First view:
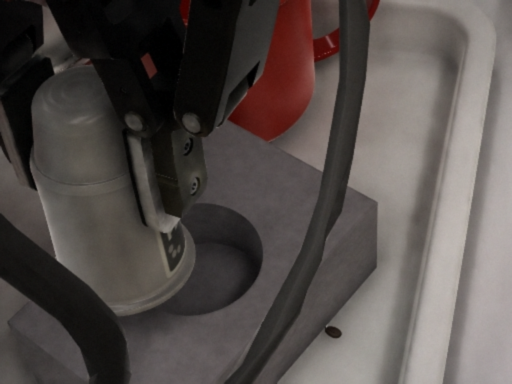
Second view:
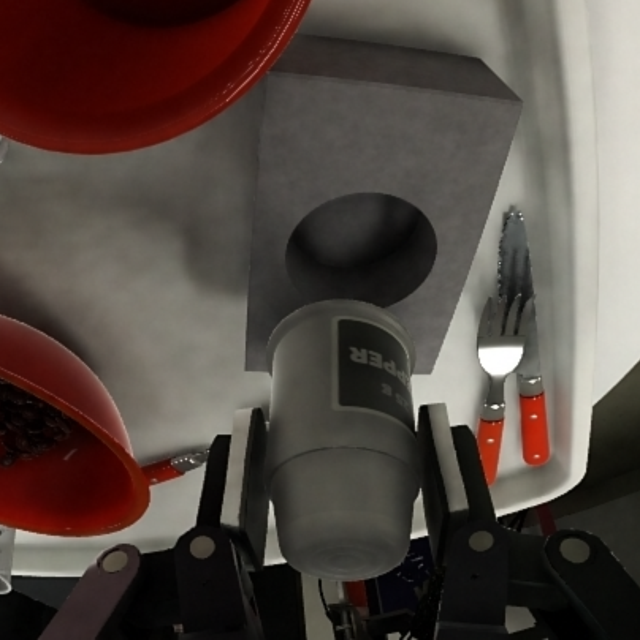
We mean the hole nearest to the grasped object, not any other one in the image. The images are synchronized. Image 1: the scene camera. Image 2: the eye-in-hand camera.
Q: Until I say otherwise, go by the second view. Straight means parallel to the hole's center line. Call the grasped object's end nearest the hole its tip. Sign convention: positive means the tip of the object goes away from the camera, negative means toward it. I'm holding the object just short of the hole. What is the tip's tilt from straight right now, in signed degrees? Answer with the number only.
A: 7

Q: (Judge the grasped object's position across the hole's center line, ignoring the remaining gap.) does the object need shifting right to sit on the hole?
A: yes

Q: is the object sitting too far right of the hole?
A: no

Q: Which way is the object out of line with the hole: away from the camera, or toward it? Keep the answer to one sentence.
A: It is out of line away from the camera.

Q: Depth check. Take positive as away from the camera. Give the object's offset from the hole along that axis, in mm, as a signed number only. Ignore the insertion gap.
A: +22.3

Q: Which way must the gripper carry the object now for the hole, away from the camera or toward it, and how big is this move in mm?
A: Toward the camera, 22.3 mm.

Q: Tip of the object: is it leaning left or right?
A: Right.

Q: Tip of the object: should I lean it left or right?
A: Left.
